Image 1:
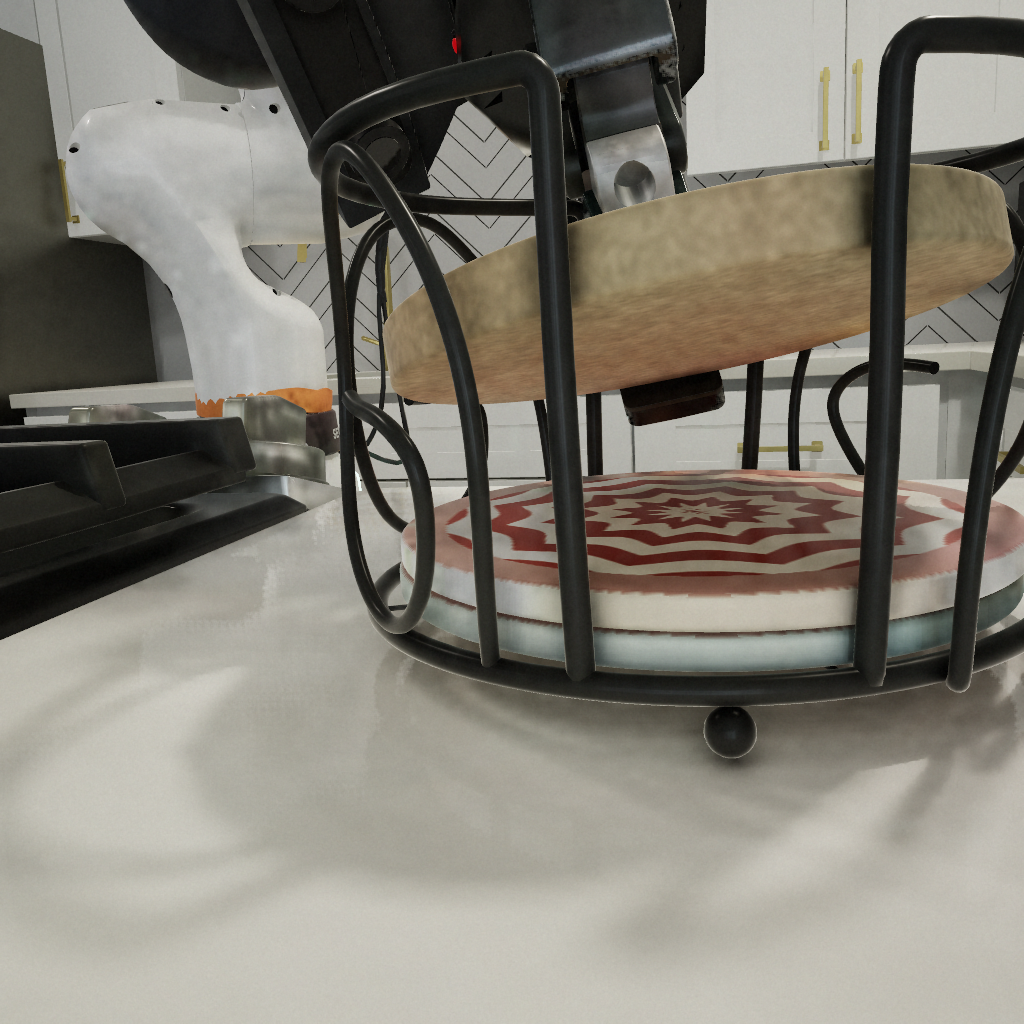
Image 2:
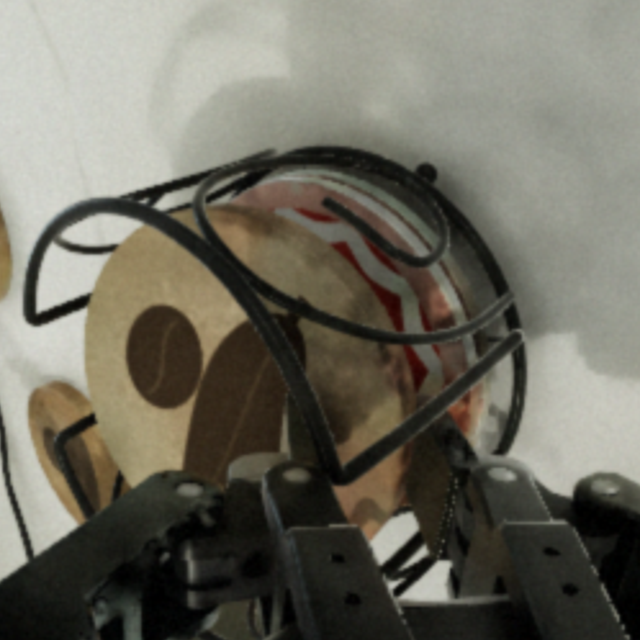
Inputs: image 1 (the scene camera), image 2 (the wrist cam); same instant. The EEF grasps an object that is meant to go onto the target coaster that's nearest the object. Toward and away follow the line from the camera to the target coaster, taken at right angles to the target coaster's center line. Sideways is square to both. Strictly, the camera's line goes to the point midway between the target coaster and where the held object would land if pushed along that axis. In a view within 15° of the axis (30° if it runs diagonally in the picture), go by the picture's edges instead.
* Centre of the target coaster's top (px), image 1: [695, 511]
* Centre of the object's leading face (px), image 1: [685, 343]
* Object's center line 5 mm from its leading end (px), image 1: [680, 314]
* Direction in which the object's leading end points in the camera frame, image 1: [0.17, 0.98, 0.00]
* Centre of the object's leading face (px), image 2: [241, 394]
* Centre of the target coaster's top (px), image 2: [313, 356]
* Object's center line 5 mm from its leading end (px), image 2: [230, 400]
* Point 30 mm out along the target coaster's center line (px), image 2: [238, 400]
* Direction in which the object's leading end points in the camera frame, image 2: [0.62, -0.22, 0.76]
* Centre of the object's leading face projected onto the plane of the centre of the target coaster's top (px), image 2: [313, 352]
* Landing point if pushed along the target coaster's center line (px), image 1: [688, 511]
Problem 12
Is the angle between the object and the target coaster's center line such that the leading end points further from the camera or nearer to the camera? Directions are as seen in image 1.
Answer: Nearer
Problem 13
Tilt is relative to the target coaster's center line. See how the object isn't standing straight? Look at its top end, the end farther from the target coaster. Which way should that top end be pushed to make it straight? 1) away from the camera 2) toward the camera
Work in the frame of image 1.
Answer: 2
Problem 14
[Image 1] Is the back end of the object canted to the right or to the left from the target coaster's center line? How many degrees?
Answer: 9° left
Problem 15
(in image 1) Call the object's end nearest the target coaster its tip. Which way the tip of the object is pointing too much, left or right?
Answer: It points too much to the right.
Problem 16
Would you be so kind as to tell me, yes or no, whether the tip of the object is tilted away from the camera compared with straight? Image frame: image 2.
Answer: Yes
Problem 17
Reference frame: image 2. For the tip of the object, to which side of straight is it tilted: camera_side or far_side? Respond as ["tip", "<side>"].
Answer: ["tip", "far_side"]
